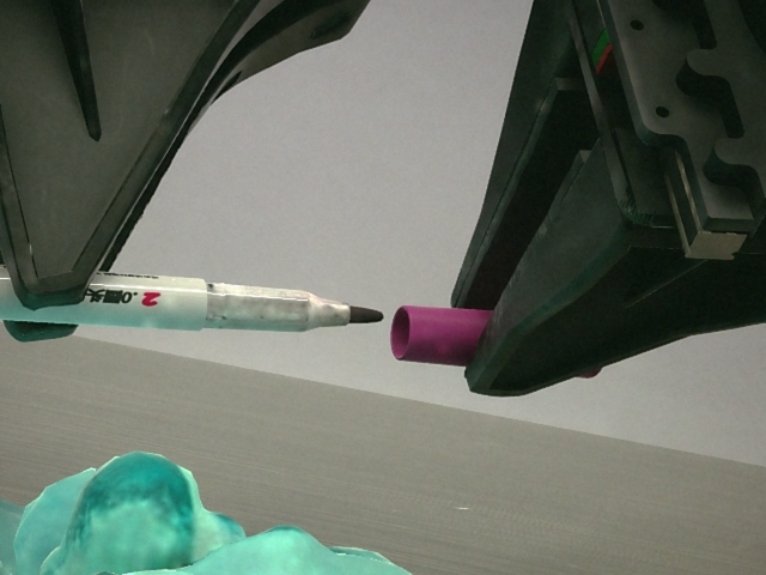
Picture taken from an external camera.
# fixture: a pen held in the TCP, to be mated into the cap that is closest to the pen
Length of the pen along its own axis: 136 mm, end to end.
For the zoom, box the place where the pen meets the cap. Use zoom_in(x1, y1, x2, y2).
zoom_in(240, 210, 430, 400)
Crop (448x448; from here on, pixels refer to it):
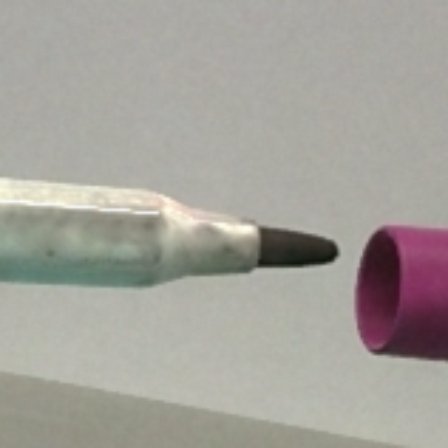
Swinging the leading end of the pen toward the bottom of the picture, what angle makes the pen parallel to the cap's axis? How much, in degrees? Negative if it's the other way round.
1
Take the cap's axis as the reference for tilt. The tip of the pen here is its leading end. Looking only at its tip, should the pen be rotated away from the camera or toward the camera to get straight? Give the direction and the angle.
Away from the camera, 3°
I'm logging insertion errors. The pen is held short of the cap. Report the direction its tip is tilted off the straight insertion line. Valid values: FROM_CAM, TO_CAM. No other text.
TO_CAM
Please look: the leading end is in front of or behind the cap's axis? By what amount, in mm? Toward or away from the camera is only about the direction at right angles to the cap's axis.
0.8 mm behind
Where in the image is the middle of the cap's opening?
[378, 289]
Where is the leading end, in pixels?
[338, 252]
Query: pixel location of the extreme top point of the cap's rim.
[382, 234]
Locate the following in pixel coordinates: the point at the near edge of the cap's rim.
[399, 291]
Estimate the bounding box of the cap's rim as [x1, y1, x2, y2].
[357, 234, 399, 344]
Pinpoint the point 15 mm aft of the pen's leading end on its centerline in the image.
[162, 241]
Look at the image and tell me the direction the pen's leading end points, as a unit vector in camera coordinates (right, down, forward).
[0.95, 0.06, 0.31]
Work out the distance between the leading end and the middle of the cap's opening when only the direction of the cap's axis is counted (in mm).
3.5
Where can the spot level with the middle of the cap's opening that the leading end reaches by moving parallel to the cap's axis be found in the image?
[377, 255]
